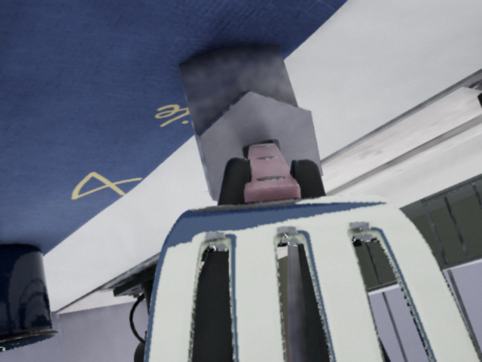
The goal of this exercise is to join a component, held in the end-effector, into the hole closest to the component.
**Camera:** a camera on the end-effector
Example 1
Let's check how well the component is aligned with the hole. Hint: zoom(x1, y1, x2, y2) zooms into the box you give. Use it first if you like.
zoom(230, 100, 330, 200)
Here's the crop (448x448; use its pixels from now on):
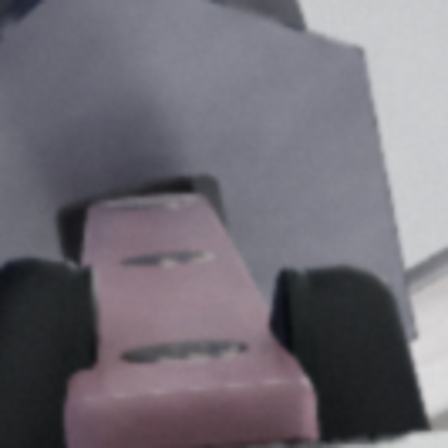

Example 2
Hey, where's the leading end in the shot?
(149, 234)

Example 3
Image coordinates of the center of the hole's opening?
(147, 250)

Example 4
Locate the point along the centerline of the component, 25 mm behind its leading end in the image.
(154, 261)

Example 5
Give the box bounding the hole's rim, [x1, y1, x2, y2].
[51, 167, 241, 334]

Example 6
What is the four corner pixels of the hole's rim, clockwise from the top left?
(51, 203), (215, 167), (241, 297), (79, 334)

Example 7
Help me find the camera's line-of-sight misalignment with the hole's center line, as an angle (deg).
12

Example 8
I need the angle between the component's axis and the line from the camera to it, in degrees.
5

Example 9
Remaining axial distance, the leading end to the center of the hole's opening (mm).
Can't tell exactly when looking along the axis: about 0 to 19 mm. A side view would help.

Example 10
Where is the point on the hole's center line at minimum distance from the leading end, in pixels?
(147, 251)

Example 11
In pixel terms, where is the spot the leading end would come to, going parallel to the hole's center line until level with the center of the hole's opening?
(149, 234)

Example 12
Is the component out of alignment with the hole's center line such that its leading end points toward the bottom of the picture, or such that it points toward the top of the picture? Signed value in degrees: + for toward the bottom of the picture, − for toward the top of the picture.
-1

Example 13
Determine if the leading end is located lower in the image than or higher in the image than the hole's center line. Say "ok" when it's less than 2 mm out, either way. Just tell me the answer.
ok

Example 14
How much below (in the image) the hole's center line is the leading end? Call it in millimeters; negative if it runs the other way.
-1.6

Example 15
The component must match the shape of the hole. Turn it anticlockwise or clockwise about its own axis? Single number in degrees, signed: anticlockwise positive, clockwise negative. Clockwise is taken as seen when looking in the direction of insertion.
7

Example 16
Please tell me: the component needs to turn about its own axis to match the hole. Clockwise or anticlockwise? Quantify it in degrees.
7° anticlockwise

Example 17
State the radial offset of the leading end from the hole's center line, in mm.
1.6
